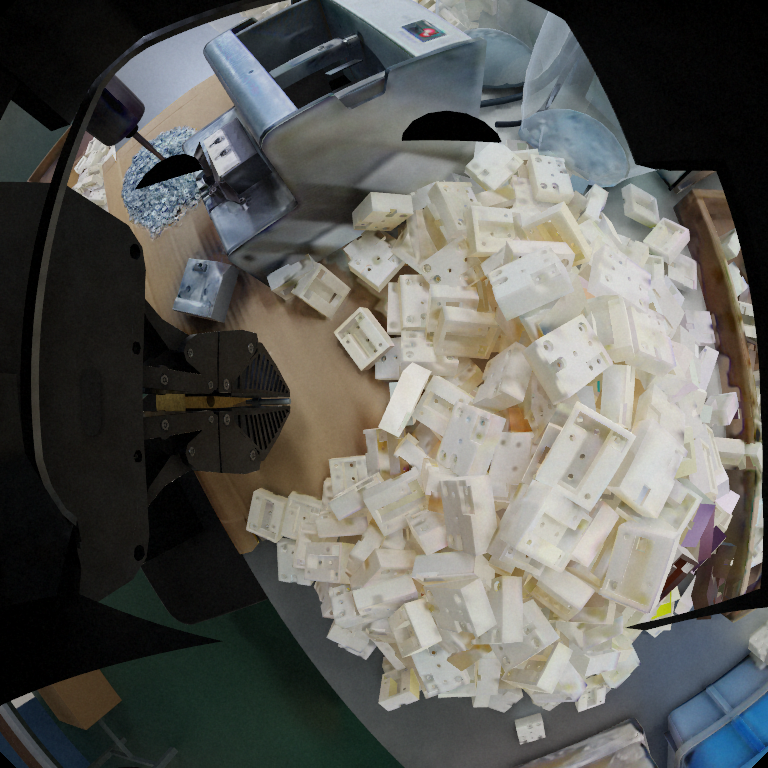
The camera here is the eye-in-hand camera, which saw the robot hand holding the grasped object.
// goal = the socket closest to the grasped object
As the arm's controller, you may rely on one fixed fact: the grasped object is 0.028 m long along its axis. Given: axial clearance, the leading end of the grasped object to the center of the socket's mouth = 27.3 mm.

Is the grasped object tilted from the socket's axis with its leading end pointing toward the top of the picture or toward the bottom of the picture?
Up
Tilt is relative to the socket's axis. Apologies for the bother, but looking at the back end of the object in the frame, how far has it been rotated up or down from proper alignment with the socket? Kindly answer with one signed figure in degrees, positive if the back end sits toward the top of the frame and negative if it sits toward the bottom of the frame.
-6°
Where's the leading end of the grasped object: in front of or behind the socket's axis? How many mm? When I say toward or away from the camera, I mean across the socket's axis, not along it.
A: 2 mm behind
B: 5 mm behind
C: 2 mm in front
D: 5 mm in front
C
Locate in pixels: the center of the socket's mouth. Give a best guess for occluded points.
[210, 400]
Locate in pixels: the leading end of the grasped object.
[246, 401]
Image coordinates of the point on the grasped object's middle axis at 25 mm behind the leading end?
[285, 401]
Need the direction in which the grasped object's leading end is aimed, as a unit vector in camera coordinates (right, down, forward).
[-0.99, 0.02, 0.13]
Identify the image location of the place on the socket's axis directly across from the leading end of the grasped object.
[247, 395]
